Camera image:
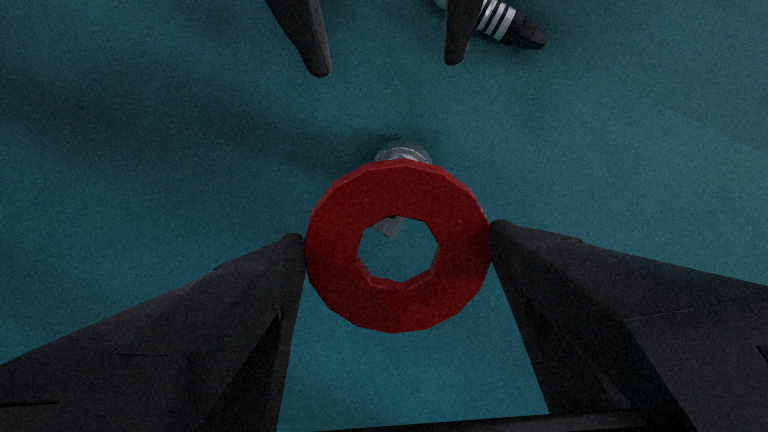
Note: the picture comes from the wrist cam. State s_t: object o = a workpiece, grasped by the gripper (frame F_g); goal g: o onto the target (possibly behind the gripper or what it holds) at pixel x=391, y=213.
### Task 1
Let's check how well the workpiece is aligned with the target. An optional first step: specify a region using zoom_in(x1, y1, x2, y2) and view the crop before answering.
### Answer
zoom_in(280, 120, 540, 380)
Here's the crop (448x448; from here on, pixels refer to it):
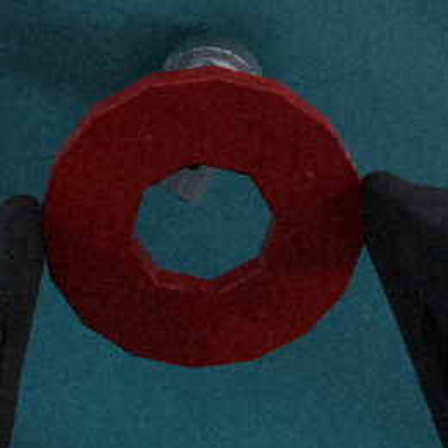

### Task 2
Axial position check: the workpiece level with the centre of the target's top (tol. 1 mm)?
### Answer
No
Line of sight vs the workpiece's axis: 27°
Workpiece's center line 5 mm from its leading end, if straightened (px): (199, 227)
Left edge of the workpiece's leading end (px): (43, 189)

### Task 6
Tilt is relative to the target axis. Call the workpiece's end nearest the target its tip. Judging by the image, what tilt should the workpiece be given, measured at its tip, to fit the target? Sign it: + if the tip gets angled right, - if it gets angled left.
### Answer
7°

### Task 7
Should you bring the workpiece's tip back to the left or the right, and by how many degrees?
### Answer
The right, 7°
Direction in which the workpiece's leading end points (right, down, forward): [-0.02, -0.41, 0.91]
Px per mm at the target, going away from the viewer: 5.8
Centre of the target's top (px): (192, 161)
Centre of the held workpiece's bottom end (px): (201, 215)
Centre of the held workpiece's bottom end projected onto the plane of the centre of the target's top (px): (215, 147)

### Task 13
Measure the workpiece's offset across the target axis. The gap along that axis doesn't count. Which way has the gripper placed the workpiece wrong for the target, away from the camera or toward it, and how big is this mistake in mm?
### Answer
Toward the camera, 3.2 mm.

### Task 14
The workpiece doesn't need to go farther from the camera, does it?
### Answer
Yes, it does.

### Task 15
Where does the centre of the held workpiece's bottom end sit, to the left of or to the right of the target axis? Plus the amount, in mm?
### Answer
Right, 3.0 mm

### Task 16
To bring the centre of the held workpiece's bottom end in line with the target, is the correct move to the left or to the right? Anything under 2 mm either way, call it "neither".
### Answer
Left

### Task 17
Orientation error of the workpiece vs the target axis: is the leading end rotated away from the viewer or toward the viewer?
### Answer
Toward
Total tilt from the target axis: 9°
